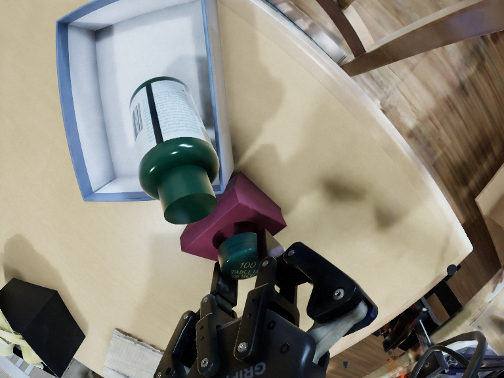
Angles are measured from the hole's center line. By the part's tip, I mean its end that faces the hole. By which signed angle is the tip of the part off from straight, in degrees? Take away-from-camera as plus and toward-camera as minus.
+5°
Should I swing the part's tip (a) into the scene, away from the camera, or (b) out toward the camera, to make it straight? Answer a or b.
b
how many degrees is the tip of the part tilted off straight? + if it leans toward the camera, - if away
-5°
